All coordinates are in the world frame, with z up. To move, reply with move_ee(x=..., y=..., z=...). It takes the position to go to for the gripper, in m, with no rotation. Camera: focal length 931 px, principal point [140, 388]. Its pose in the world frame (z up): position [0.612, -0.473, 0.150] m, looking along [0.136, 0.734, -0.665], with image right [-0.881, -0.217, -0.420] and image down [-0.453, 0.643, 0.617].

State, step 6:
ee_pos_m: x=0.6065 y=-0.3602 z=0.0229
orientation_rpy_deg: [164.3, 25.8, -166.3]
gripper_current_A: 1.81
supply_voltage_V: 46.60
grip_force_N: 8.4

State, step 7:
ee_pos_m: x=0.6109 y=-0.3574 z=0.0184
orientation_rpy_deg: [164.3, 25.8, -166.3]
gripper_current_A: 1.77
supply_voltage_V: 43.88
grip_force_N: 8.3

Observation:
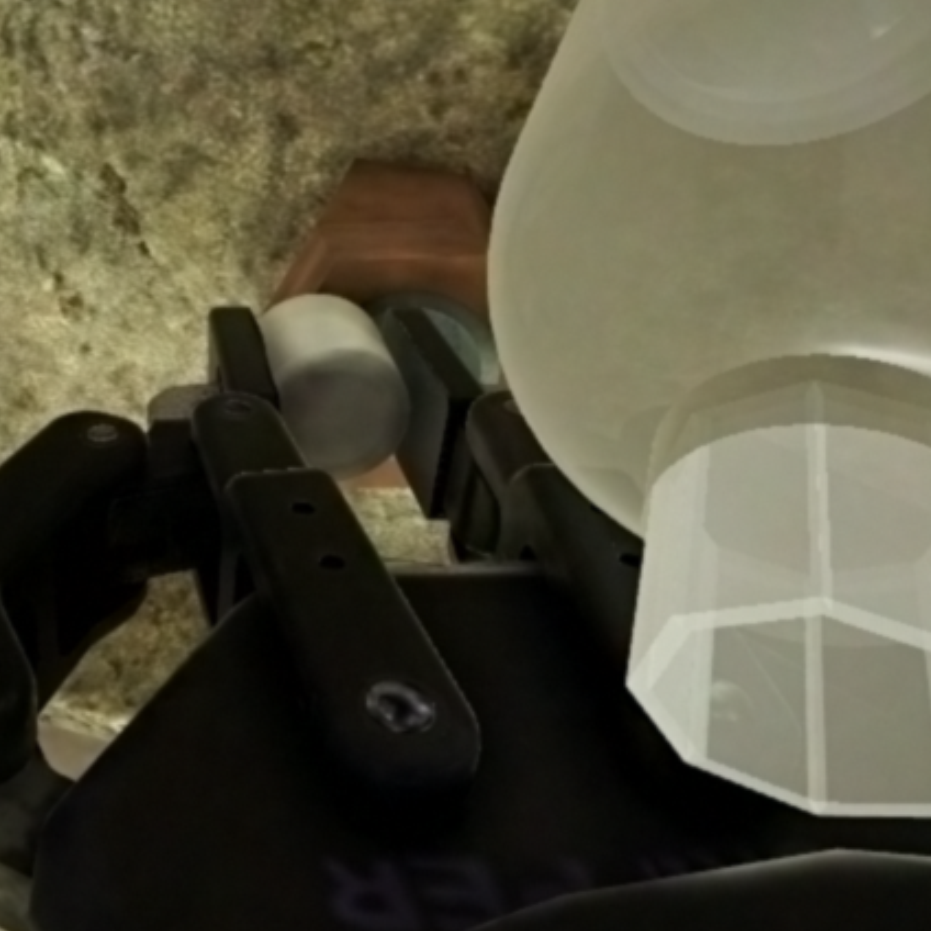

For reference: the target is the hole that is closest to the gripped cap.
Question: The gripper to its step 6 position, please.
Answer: move_ee(x=0.6065, y=-0.3602, z=0.0229)
